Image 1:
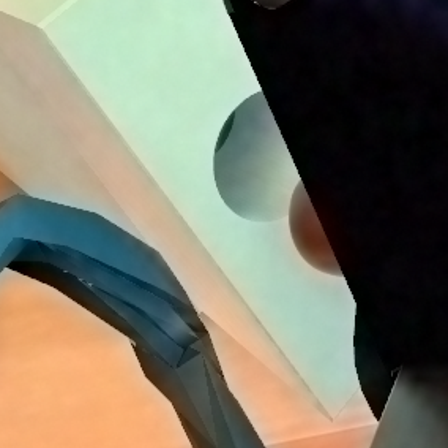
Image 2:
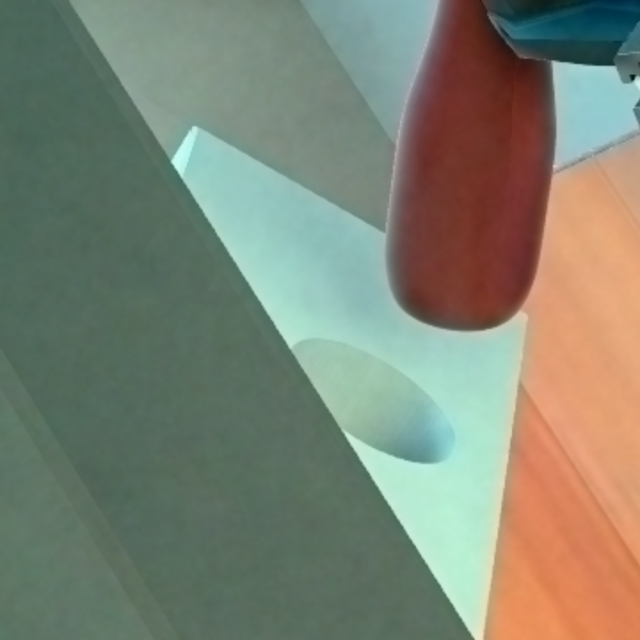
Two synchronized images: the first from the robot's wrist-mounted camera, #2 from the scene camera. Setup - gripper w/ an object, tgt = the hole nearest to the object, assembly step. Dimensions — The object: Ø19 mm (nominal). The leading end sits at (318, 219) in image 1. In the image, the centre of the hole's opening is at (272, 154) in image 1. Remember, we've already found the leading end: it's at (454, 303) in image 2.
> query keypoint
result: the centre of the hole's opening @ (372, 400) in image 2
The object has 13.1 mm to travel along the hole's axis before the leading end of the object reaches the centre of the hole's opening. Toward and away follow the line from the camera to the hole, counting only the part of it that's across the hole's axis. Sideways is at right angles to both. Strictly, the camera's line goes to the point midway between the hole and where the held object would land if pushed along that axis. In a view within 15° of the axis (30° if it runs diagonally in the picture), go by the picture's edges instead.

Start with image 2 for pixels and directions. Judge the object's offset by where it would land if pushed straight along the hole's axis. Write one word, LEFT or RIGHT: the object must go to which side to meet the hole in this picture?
LEFT
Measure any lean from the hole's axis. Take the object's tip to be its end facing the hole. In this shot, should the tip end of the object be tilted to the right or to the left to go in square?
It should be tilted to the left.
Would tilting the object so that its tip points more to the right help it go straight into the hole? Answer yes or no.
no
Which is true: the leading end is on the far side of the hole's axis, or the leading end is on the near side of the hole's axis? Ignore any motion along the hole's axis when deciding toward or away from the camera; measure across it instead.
Far side
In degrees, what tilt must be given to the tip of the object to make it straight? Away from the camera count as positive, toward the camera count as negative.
-8°
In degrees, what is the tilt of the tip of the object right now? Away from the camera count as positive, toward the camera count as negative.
+8°
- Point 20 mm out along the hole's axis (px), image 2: (455, 273)
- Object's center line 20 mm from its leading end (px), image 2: (474, 158)
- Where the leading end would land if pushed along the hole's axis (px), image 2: (401, 385)
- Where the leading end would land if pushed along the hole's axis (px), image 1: (282, 199)
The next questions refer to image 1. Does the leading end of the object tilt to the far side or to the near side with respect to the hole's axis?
Near side
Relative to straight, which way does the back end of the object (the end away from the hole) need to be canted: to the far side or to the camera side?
Camera side
